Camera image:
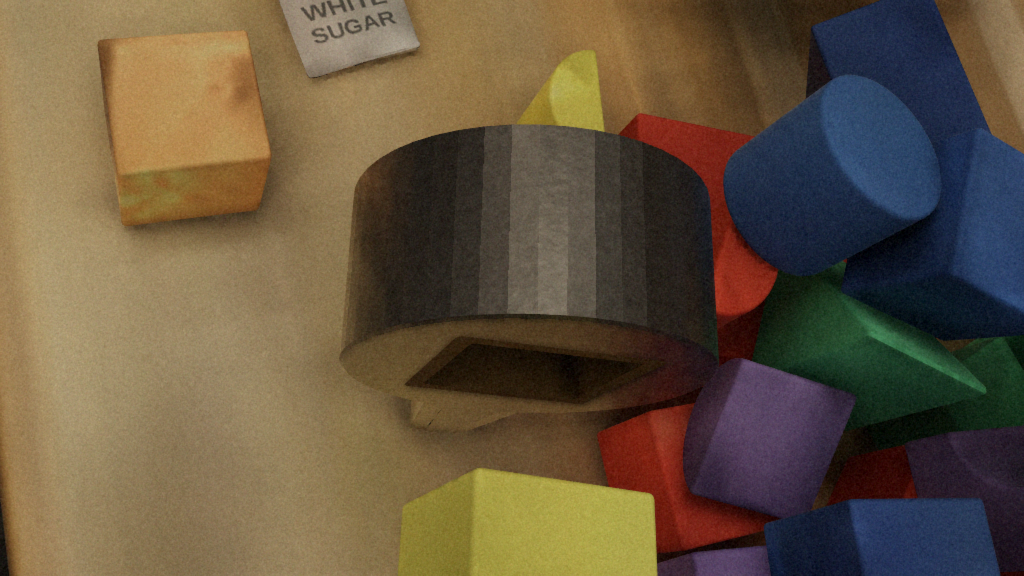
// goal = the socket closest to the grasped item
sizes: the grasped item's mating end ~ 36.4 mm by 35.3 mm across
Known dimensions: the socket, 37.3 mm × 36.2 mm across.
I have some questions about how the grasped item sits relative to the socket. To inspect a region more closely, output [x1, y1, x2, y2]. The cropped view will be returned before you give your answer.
[330, 36, 870, 576]
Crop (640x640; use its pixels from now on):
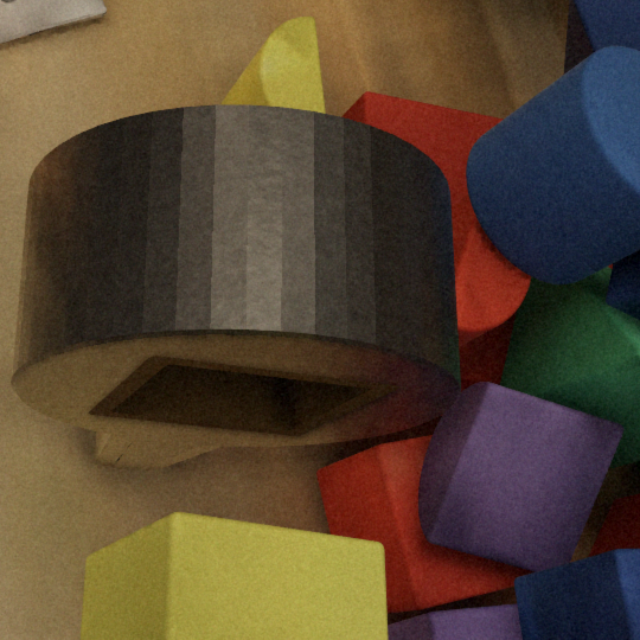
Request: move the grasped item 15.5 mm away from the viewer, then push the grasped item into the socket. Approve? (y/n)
No. Swing the grasped item's tail end 5.9° away from the viewer, pivoting on its leading end. Roll it 7.0° anticlockwise, as seen from its tail end. Then make that move, and guide it straight in.
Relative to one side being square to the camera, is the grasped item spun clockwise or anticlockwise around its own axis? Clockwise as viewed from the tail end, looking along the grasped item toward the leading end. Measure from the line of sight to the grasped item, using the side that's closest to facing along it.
clockwise
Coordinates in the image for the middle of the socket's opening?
[234, 401]
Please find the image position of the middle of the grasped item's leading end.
[229, 547]
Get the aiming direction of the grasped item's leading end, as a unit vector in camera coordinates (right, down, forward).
[0.02, -0.90, 0.43]
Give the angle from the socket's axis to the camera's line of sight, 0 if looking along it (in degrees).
75.7
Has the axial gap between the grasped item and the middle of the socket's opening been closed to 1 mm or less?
no
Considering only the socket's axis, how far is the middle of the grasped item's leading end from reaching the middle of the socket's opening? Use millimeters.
28.1 mm
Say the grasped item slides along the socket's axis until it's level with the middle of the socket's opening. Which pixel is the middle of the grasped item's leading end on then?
[232, 378]
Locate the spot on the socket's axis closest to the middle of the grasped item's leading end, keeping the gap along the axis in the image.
[232, 558]
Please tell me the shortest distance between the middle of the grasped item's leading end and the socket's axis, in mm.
15.5
